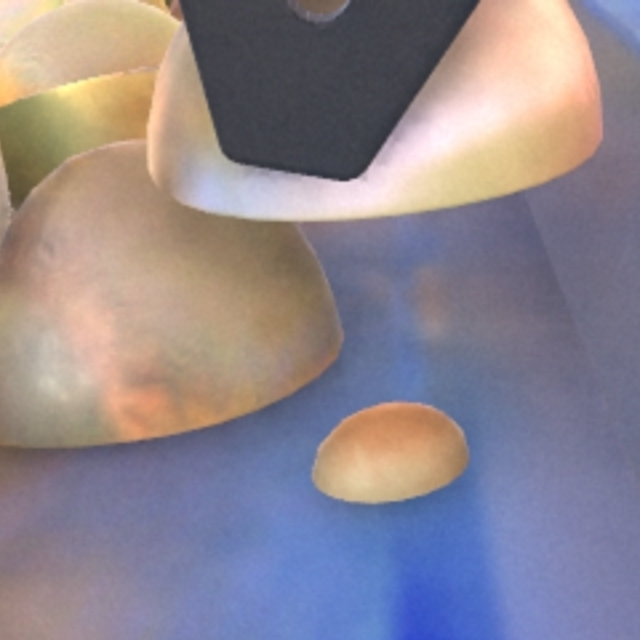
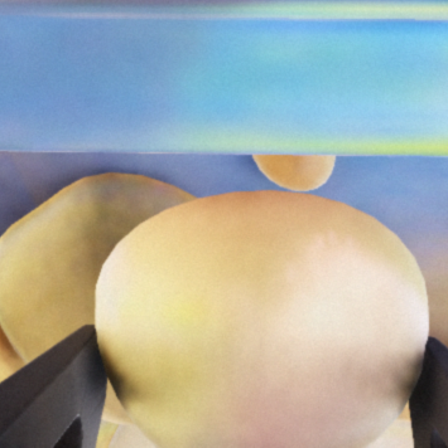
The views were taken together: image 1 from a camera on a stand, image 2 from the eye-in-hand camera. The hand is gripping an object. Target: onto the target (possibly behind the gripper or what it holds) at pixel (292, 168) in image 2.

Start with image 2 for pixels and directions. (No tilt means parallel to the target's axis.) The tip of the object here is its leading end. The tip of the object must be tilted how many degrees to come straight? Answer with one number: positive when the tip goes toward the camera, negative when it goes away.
-2°
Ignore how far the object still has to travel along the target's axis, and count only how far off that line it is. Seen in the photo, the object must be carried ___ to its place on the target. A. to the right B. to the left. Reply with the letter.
A
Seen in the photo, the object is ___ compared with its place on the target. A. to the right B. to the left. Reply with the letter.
B
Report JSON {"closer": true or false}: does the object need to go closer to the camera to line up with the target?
{"closer": true}
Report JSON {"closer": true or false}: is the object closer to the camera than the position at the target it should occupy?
{"closer": false}
